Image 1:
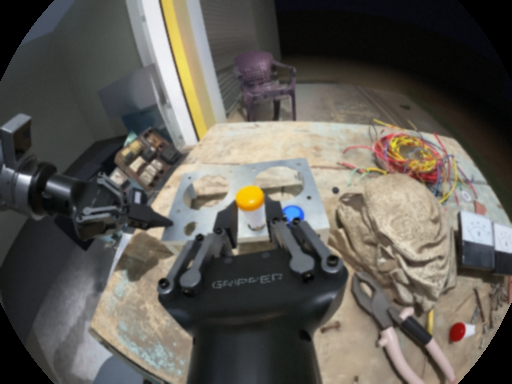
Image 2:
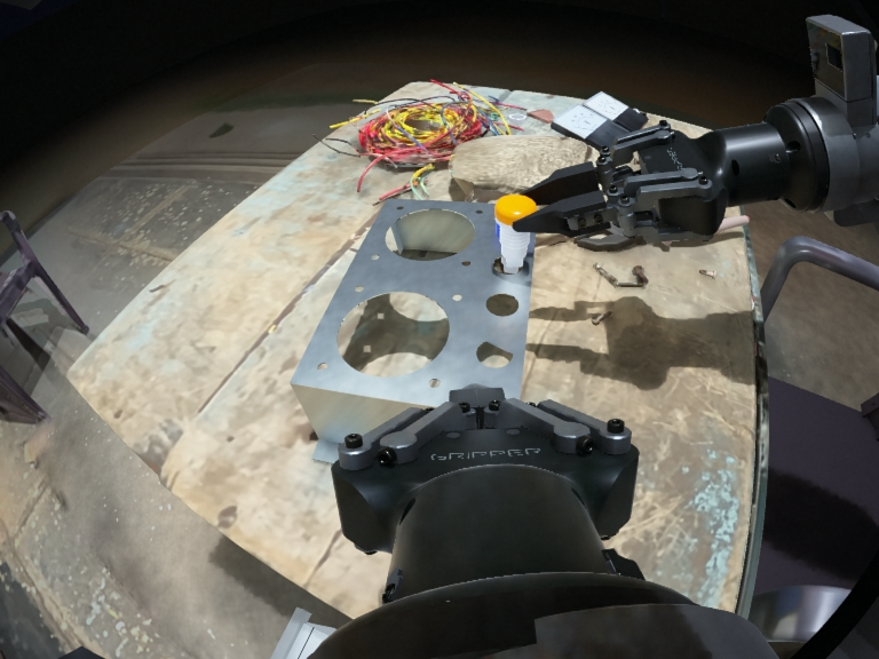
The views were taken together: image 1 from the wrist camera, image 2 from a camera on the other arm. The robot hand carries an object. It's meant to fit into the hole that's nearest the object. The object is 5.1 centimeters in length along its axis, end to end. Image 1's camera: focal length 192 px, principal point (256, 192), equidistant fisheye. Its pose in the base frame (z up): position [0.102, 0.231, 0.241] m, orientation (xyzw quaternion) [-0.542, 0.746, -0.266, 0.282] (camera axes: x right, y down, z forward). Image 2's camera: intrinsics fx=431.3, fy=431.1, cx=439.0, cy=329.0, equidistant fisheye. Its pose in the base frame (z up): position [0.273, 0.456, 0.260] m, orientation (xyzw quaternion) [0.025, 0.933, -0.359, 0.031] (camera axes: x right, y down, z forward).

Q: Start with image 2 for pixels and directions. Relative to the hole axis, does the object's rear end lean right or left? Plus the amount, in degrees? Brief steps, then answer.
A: Leading end at (513, 262)
50 mm back along its center line: (516, 202)
If it were straight, that would be at (516, 201)
The difference has a component of 0.2 px right
At about 1.57 px/mm, that's 0.2 / 1.57 = 0.1 mm
Its rear end leans asin(0.1 / 50) = 0° that way
=> 0°
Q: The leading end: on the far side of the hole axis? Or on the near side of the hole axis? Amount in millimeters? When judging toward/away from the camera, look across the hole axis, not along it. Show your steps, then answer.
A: Image 2: leading end at (513, 262), hole at (508, 264)
Image 1: leading end at (256, 224), hole at (256, 223)
Let g be the gap along the axis, d the offset away from image 2's camera, and s the offset to the right in image 2
s ≈ 3.6 mm
In image 2 it looks 2.1 mm out along the axis: 0.77 g + 0.64 d = 2.1
In image 1 it looks -0.5 mm across the axis (right is positive): 1.0 d - 0.09 s = -0.5
Solving: g = 2.9 mm, d = -0.2 mm
=> near side, 0.2 mm
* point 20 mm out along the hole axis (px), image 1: (254, 212)
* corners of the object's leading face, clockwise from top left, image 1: (249, 222), (261, 218), (263, 226), (251, 230)
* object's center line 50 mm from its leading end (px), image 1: (248, 193)
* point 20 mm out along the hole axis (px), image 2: (509, 242)
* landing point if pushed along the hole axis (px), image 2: (513, 265)
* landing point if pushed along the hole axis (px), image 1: (257, 225)
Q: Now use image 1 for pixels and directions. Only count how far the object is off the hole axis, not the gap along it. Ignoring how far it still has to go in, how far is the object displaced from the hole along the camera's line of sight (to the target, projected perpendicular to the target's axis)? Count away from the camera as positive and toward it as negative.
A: -3.5 mm
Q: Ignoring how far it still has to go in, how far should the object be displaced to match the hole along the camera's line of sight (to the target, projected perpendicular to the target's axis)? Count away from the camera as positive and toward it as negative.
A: +3.5 mm
